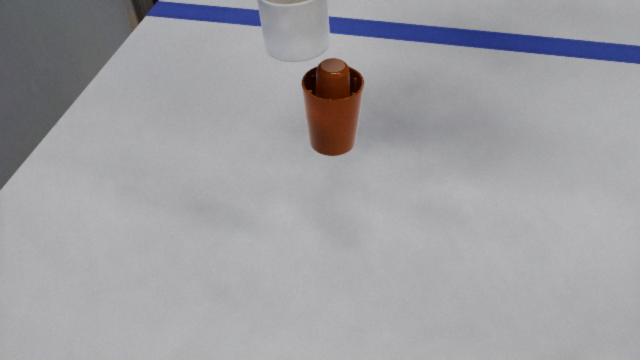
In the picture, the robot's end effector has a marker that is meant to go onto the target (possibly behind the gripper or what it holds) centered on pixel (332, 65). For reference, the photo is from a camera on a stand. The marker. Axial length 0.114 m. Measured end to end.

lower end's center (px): (297, 44)
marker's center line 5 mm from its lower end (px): (295, 28)
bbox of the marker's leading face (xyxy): [265, 27, 330, 62]
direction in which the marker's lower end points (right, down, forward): [0.07, 0.70, 0.71]
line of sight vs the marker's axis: 59°
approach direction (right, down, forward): [0.01, 0.68, 0.73]
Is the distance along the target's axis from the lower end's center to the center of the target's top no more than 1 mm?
no
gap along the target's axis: 5.7 mm
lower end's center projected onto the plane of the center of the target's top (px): (298, 62)
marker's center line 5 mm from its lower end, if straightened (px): (296, 28)
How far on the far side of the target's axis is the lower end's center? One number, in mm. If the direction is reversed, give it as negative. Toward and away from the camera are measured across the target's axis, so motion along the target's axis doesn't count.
1.9
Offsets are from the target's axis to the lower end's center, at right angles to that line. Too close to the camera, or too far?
Too far.
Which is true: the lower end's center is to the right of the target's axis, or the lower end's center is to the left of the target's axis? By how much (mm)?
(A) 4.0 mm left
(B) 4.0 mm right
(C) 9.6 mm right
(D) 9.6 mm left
D
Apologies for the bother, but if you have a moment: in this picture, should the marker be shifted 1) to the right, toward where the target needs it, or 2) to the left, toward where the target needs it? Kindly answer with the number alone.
1
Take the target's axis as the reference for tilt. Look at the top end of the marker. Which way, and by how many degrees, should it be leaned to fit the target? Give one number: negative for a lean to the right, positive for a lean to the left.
-3°
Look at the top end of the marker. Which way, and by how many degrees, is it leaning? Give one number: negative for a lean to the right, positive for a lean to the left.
+3°
